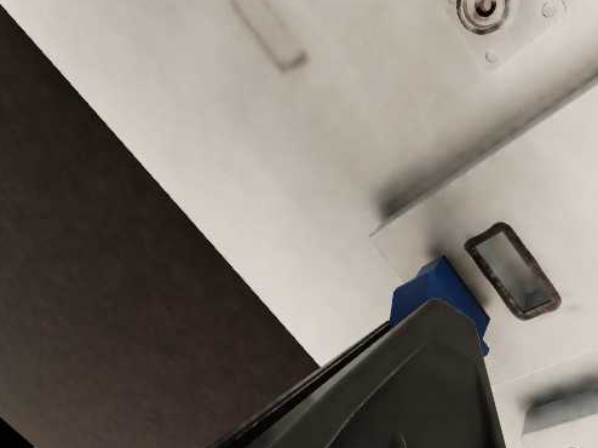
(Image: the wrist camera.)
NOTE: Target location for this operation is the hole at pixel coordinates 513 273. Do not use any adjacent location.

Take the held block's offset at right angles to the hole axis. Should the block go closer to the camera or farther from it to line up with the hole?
Closer

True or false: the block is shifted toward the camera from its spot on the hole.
False

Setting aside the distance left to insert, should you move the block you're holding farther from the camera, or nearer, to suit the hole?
Nearer

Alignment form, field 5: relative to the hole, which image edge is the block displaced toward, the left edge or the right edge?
Left edge

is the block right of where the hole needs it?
no
